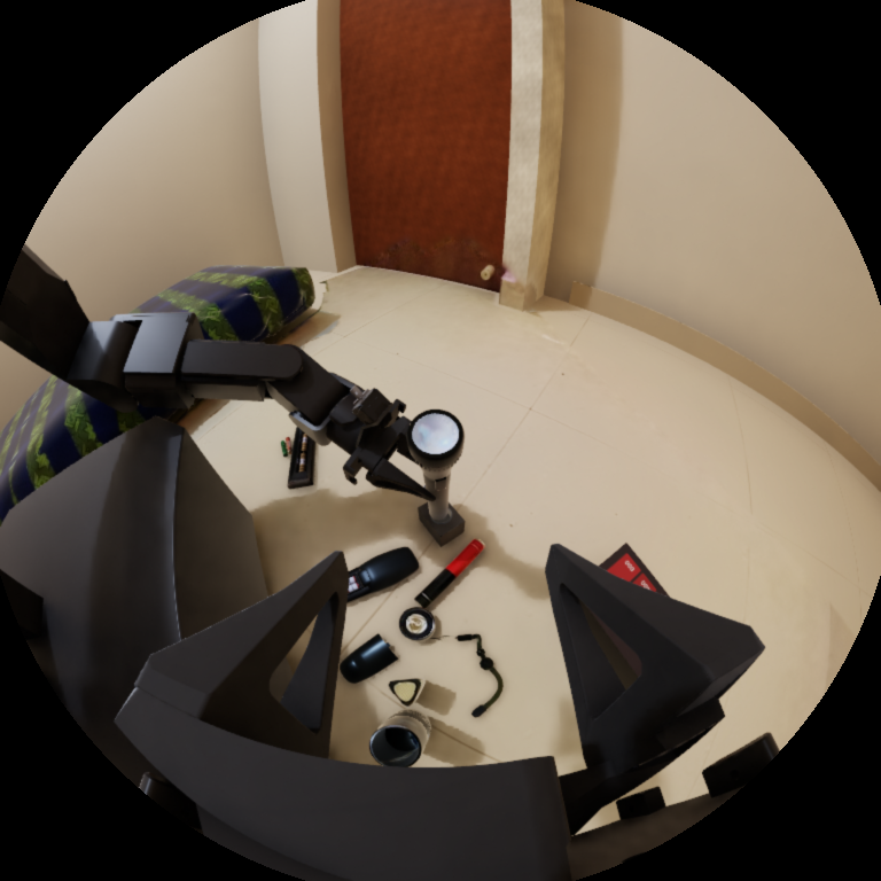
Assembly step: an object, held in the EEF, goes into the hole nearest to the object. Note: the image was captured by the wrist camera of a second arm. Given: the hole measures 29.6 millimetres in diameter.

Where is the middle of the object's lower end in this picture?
[438, 511]

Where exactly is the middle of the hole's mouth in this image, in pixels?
[441, 514]

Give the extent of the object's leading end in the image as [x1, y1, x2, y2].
[429, 502, 447, 520]

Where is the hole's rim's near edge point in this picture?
[441, 523]

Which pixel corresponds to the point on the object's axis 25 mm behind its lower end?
[438, 507]

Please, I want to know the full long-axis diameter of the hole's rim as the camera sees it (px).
20

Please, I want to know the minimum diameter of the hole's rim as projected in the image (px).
17

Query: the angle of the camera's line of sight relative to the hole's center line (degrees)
29

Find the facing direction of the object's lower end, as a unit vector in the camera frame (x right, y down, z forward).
[0.00, 0.46, 0.89]

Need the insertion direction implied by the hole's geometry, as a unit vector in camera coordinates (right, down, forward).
[0.01, 0.68, 0.74]

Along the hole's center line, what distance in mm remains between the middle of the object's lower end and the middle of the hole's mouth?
Hard to tell at this size: roughly 0 to 22 mm. A closer look would help.

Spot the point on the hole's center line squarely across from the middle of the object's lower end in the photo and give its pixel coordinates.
[441, 513]

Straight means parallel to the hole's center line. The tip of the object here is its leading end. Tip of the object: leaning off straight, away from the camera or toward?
Away
